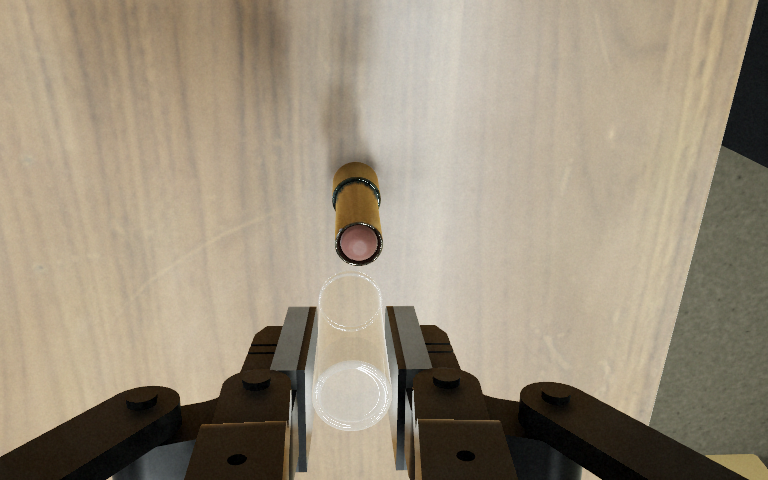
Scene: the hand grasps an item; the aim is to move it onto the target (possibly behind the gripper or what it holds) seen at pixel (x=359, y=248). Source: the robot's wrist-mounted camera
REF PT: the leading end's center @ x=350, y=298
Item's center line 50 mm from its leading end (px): x=352, y=391
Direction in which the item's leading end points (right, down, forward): [-0.06, -0.31, 0.95]
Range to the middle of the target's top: 19.6 cm
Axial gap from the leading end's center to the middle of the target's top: 14 mm
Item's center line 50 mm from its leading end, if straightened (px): x=352, y=409
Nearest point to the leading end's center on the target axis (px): x=360, y=269
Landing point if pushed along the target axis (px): x=349, y=276

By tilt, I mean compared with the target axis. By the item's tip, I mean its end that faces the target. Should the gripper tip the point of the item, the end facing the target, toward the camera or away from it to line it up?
Toward the camera

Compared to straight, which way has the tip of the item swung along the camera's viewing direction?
Away from the camera

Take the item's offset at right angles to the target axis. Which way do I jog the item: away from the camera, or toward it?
toward

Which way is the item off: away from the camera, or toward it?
away

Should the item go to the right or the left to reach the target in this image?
The right

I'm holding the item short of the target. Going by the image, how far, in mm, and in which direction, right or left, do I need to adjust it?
3 mm, right
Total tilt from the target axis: 5 degrees
